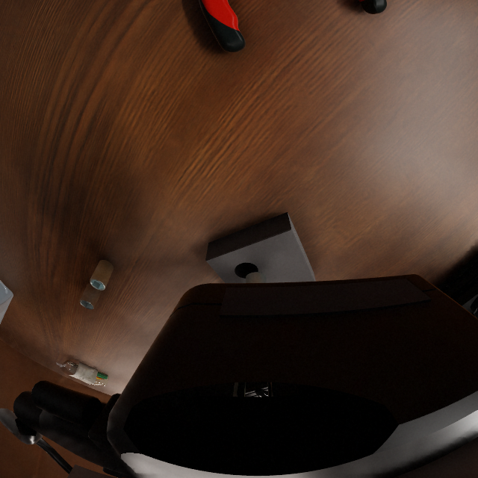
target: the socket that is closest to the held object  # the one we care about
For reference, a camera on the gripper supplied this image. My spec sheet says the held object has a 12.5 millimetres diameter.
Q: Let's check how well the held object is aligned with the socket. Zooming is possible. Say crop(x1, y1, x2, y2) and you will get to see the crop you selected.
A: crop(190, 220, 290, 320)
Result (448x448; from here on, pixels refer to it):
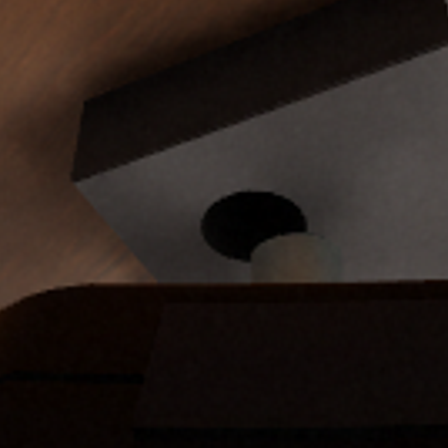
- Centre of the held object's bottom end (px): (297, 254)
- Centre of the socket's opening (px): (253, 227)
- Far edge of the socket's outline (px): (255, 262)
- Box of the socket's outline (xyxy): [201, 190, 306, 261]
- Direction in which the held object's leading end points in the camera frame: [0.02, -0.78, 0.63]
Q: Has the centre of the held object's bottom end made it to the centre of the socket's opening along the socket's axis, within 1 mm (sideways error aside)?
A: No
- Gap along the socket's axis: 5 mm
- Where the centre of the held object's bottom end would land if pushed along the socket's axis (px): (296, 226)
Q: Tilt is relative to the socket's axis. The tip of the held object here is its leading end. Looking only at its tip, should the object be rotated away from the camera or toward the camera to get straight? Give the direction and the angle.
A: Away from the camera, 11.0°
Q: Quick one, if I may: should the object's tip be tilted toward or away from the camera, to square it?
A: Away
